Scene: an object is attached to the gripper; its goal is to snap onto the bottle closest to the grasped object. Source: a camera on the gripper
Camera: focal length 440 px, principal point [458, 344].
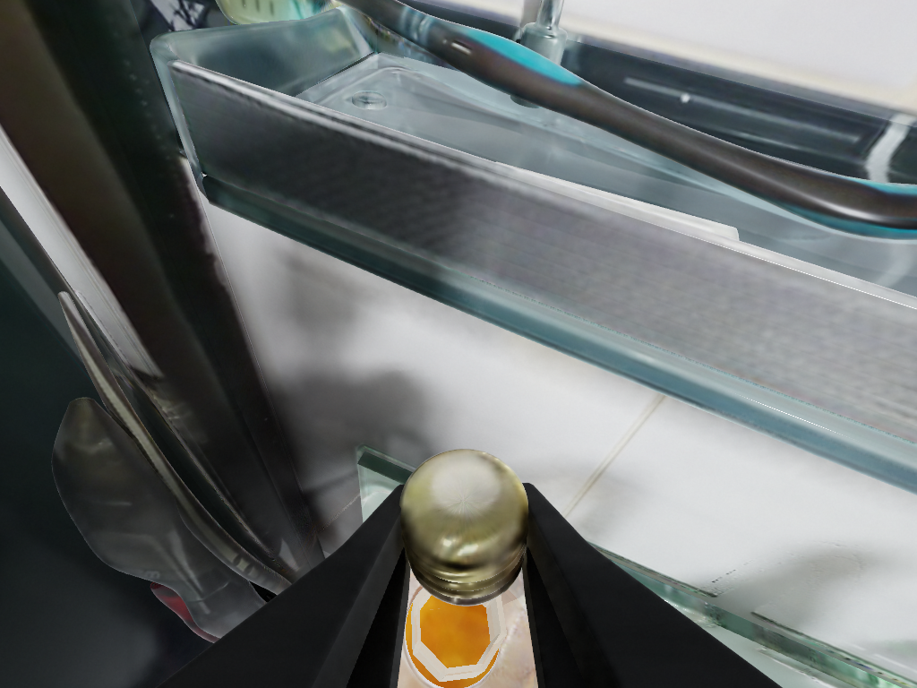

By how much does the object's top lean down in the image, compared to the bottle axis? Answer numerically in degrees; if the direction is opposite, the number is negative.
-5
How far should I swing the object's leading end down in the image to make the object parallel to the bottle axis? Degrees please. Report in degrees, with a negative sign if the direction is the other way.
-5
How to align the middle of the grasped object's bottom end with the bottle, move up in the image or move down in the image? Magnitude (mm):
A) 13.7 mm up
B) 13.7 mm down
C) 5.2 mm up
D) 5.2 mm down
B
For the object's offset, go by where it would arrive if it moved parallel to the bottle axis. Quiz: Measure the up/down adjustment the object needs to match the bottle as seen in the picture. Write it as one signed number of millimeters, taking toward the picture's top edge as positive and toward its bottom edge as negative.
-13.7 mm
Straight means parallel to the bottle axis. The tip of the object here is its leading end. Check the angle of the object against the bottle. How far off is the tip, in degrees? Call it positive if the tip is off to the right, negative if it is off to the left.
+8°
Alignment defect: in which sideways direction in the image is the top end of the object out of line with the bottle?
Left
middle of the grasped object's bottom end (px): [466, 539]
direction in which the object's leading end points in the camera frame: [0.01, 0.73, 0.69]
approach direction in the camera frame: [-0.12, 0.66, 0.74]
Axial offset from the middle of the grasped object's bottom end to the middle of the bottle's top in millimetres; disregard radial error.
Hard to tell from nearly end-on: probably 3 to 16 mm. A look from the side would settle it.
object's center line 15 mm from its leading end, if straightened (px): [475, 516]
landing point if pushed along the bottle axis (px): [459, 555]
